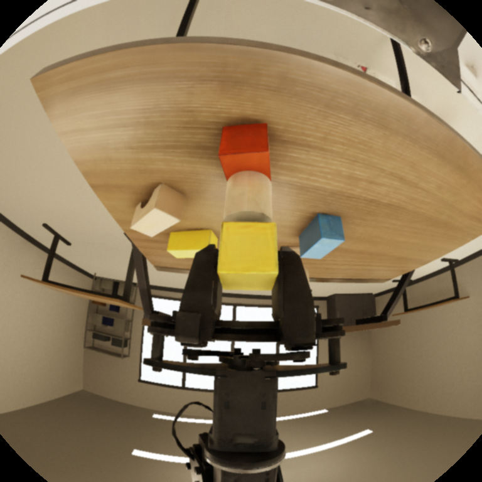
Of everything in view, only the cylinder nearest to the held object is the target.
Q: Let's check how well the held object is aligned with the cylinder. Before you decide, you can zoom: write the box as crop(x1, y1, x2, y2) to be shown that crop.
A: crop(200, 190, 320, 310)
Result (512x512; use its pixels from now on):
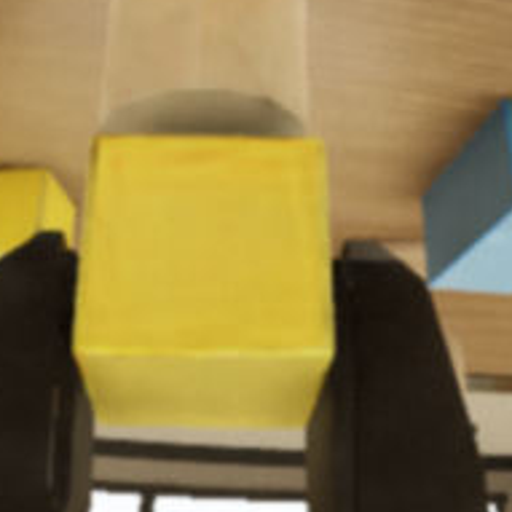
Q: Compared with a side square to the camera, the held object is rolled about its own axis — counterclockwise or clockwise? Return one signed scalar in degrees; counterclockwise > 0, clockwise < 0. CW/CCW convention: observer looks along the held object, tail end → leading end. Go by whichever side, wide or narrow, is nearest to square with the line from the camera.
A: -0.2
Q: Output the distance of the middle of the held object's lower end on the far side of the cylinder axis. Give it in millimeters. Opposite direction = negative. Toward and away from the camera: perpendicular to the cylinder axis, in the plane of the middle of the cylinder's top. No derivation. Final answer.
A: 0.1
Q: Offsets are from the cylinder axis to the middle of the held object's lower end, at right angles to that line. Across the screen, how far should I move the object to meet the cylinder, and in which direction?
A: 0.7 mm to the left
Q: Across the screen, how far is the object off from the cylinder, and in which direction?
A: 0.7 mm to the right
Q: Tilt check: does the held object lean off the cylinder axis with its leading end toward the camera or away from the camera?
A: away
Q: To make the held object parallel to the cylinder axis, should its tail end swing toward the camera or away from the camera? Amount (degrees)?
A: 5.5° away
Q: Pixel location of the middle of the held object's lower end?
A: (206, 193)
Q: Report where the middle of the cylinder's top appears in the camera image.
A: (203, 144)
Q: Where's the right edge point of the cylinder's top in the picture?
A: (309, 148)
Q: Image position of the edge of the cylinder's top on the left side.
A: (97, 141)
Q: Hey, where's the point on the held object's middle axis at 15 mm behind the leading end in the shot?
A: (205, 292)
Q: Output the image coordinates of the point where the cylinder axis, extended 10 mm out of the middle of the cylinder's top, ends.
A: (201, 209)
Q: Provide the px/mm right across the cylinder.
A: 7.1
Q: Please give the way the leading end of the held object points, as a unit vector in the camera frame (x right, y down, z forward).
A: [0.03, -0.87, 0.49]
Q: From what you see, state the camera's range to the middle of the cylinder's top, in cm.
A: 12.8 cm
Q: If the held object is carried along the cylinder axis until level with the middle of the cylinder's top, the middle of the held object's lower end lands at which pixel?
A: (208, 145)
